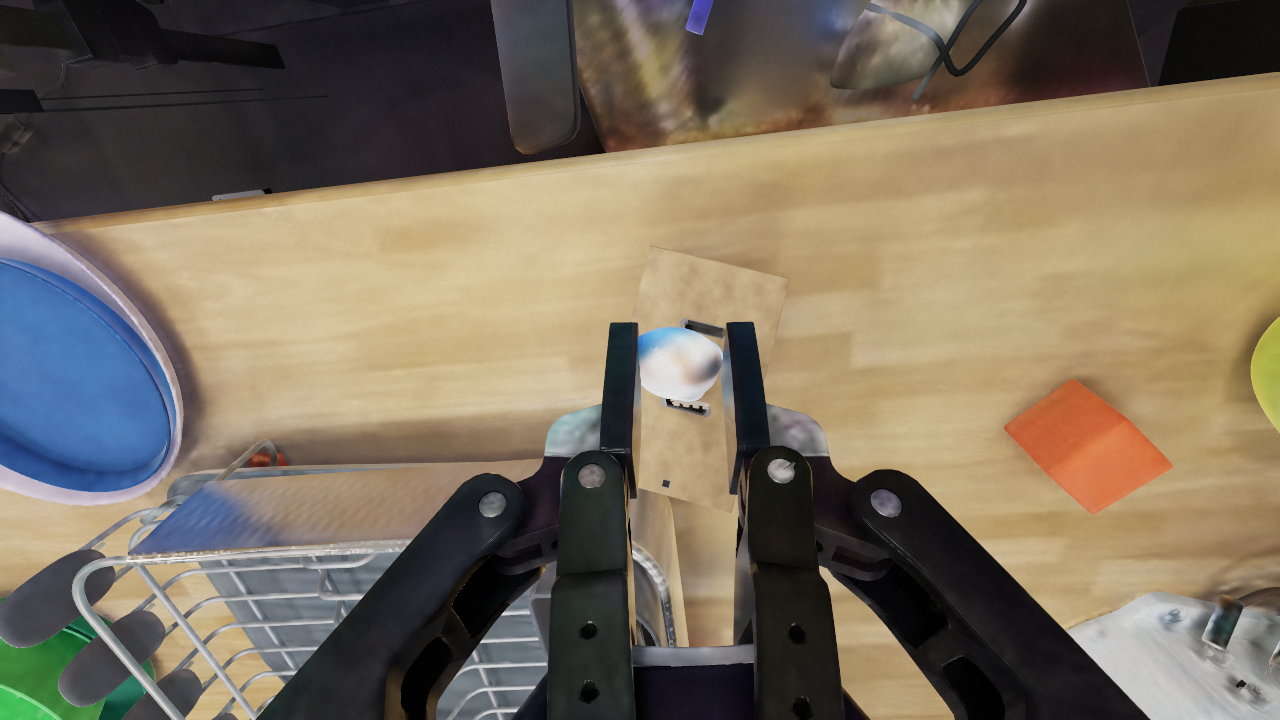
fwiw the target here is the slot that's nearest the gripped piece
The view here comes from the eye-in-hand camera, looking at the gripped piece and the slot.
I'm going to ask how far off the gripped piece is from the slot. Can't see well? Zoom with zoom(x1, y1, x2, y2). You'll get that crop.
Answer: zoom(650, 370, 760, 480)
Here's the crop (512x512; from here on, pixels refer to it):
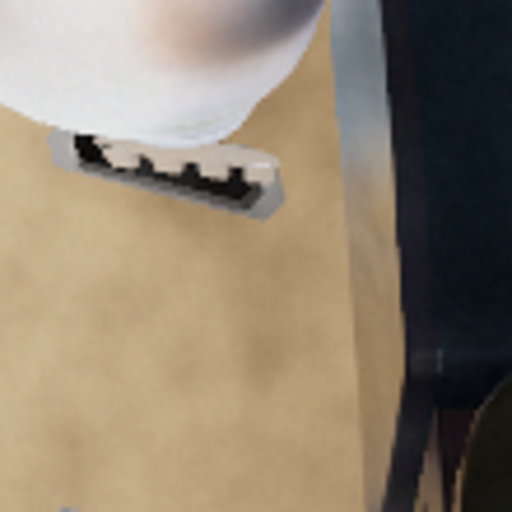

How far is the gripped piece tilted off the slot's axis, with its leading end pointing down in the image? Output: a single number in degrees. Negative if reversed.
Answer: 8

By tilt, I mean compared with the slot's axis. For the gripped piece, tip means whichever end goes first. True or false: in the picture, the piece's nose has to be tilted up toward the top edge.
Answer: True

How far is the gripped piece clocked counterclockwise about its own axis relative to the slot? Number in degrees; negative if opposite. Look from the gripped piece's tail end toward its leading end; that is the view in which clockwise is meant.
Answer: 8

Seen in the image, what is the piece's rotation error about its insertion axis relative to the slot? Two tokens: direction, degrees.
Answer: anticlockwise 8

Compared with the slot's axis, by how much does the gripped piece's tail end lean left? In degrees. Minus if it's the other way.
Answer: 3

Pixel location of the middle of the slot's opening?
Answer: (165, 167)

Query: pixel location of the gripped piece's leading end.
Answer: (191, 168)

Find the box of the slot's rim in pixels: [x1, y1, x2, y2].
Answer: [68, 127, 263, 208]

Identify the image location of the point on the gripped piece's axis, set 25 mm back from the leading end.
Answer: (184, 143)

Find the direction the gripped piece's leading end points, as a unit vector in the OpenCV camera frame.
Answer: [0.12, 0.18, 0.98]

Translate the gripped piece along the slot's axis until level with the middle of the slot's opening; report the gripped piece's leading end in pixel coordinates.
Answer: (190, 165)

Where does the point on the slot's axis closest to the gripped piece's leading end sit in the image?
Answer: (166, 171)
